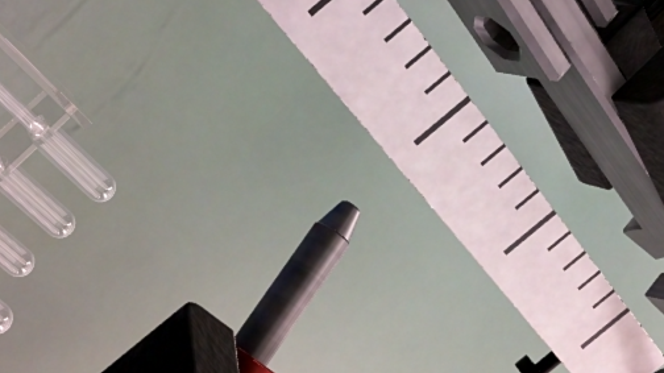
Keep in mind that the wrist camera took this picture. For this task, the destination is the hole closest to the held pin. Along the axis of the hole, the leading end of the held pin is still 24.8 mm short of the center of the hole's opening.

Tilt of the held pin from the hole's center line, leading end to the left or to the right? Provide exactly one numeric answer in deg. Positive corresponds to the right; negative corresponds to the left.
-7

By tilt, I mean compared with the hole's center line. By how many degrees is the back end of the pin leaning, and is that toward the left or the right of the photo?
7°, toward the right.

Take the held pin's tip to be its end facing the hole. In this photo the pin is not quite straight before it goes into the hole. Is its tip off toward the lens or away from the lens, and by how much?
Toward the lens, 2°

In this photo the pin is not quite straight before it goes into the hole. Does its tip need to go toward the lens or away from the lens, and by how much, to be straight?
Away from the lens, 2°

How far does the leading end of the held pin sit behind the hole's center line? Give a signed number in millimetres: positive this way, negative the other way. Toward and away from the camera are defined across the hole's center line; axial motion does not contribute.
+9

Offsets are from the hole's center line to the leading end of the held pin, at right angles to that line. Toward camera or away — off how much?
9 mm away from the camera.

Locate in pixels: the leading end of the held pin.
x=352, y=205

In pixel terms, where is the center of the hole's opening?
x=497, y=38

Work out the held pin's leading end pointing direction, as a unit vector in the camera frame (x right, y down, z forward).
[0.56, -0.80, 0.21]

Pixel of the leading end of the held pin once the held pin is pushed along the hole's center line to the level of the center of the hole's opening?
x=480, y=62

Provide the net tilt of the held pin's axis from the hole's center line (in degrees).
7
